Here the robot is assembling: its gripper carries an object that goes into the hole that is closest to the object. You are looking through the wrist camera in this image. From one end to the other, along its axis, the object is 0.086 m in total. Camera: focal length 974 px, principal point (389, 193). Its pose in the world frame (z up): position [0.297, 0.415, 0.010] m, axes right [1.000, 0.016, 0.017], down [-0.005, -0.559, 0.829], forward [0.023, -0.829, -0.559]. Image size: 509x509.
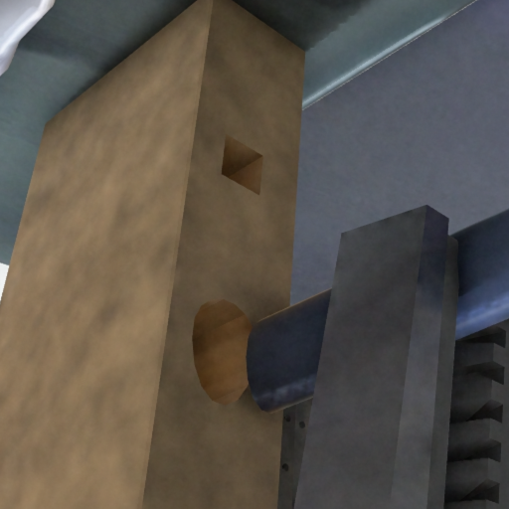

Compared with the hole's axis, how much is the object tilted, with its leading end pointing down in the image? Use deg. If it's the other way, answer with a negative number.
0

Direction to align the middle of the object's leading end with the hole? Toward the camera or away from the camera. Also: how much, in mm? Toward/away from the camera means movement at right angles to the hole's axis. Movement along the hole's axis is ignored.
Toward, 4.6 mm

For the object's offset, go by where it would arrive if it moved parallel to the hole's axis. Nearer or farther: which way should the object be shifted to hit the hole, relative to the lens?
Nearer

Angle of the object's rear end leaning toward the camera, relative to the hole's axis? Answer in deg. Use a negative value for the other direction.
1

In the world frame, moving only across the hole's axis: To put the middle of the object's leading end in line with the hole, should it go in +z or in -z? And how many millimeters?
-z, 0.6 mm

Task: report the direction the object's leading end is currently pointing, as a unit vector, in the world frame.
[-0.72, -0.69, -0.01]

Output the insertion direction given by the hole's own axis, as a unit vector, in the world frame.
[-0.73, -0.68, 0.00]
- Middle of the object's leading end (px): (266, 366)
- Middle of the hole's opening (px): (223, 350)
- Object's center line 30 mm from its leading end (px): (449, 290)
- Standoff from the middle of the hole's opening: 1.1 mm
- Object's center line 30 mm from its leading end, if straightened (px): (450, 287)
